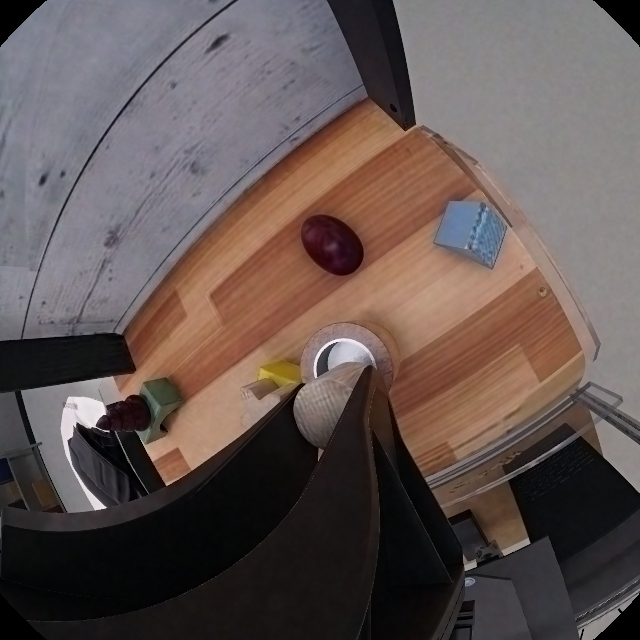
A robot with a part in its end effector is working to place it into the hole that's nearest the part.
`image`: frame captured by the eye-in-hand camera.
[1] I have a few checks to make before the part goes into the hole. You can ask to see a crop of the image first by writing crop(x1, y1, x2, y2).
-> crop(290, 310, 440, 460)
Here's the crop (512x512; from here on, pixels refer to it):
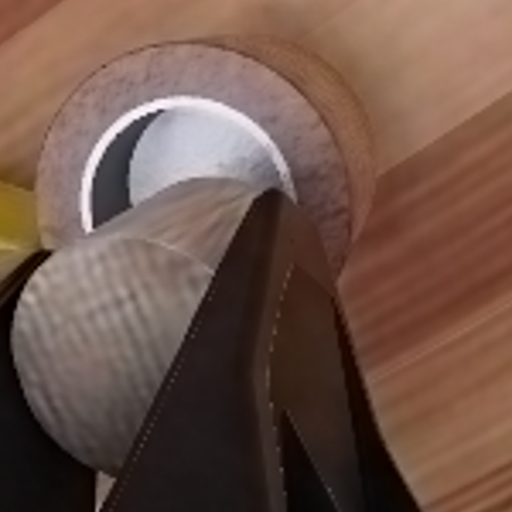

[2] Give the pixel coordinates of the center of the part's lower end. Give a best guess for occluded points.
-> (219, 281)

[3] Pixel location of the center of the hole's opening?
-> (185, 208)

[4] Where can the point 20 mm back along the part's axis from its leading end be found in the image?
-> (165, 333)

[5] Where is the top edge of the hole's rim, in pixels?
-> (186, 106)

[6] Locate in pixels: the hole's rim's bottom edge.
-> (184, 306)

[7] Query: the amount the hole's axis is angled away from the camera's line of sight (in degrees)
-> 20

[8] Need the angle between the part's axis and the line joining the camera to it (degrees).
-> 25

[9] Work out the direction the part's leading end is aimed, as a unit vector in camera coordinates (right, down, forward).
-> [0.41, -0.07, 0.91]

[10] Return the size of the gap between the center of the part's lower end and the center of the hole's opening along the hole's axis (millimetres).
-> 14.1

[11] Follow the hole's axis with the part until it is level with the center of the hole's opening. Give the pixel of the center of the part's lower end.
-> (243, 254)

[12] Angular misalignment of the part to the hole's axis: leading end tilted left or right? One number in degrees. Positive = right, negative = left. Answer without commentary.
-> 4

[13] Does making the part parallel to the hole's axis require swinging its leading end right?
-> No

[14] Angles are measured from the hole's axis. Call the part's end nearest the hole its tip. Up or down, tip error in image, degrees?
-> Up 2°

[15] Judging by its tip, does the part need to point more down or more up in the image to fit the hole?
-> down

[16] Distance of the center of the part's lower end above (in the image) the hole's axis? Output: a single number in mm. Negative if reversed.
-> -6.2

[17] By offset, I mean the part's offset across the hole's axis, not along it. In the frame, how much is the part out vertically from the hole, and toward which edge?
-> 6.2 mm, toward the bottom edge

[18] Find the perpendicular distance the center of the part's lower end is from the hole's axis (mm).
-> 10.7
